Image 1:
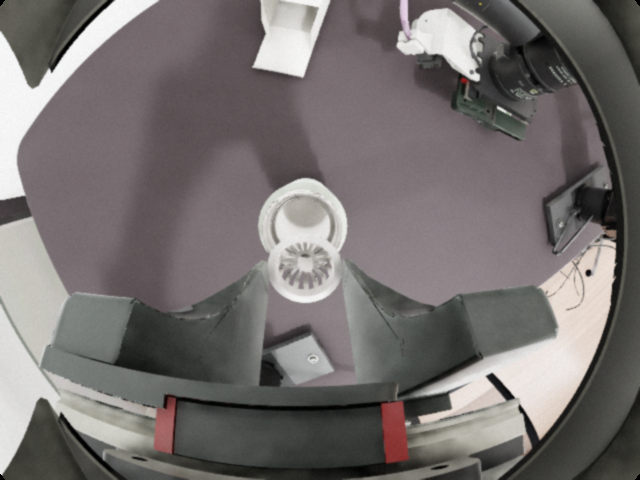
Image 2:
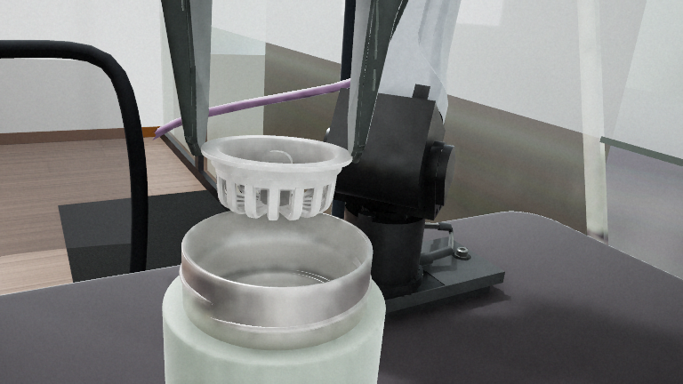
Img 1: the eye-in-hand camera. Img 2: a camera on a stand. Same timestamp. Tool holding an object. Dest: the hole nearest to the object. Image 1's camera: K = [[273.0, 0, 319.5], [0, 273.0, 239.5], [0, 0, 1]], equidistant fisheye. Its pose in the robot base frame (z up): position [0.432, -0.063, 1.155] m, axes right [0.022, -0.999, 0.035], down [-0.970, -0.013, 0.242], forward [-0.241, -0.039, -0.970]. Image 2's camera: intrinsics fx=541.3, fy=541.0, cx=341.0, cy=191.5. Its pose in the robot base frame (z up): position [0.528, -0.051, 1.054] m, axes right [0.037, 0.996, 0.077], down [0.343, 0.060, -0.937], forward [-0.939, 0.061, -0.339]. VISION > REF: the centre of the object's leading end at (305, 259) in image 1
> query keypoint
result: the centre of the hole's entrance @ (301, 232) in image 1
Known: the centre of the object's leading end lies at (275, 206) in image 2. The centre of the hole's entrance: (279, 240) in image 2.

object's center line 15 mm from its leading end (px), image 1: (304, 268)
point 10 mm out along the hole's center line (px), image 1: (301, 236)
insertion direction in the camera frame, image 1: [-0.03, -0.24, 0.97]
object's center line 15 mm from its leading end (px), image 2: (277, 156)
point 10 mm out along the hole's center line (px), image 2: (280, 206)
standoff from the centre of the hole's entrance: 0.0035 m
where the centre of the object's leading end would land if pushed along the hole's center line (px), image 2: (274, 217)
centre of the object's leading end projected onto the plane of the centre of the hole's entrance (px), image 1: (305, 257)

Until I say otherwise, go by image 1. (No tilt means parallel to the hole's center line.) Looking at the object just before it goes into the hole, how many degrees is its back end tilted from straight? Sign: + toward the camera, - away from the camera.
-4°

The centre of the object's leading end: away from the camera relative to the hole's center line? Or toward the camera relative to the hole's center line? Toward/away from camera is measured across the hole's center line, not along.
away

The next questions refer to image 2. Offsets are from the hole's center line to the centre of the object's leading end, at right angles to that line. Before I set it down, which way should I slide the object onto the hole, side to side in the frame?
Right

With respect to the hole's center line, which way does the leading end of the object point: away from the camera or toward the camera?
toward

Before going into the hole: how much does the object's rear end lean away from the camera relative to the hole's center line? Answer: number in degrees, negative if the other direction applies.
+4

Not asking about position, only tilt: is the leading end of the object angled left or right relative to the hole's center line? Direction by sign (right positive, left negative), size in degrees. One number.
-1
